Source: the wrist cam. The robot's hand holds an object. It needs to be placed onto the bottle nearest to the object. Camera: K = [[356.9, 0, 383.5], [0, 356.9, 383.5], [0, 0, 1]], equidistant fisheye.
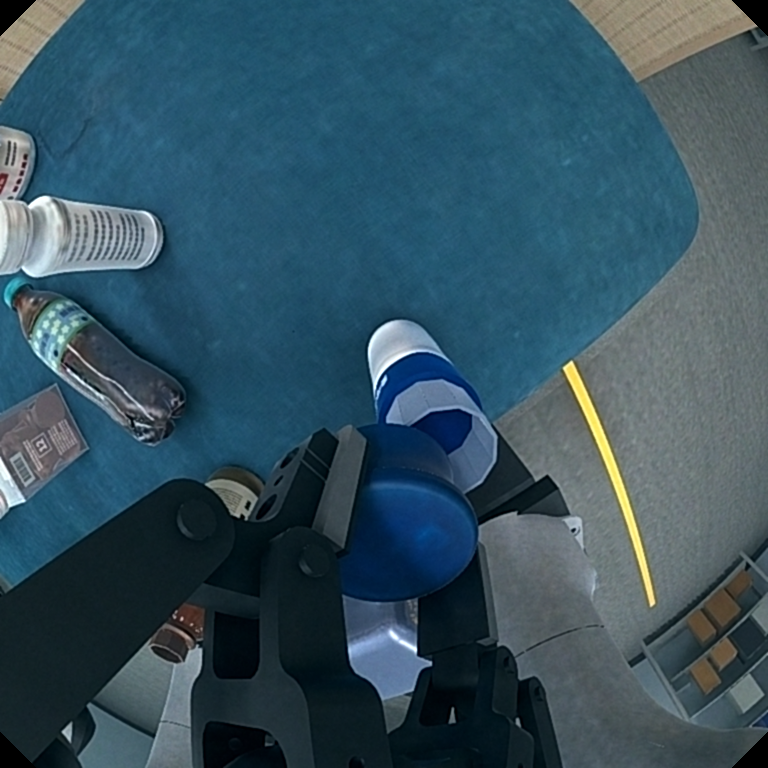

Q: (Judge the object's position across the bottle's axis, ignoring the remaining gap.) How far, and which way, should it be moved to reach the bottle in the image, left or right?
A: 23.2 mm right

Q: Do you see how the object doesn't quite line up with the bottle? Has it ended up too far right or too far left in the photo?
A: It's ended up too far left.
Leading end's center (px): (384, 484)

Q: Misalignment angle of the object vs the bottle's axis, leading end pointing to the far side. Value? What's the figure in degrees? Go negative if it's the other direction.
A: -1
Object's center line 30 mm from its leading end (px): (390, 547)
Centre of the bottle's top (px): (445, 456)
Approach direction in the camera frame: [-0.06, -0.31, 0.95]
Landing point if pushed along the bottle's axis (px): (382, 471)
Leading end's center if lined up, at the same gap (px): (451, 468)

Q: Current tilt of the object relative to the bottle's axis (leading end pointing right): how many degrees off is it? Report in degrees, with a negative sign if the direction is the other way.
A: 0
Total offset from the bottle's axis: 23.2 mm
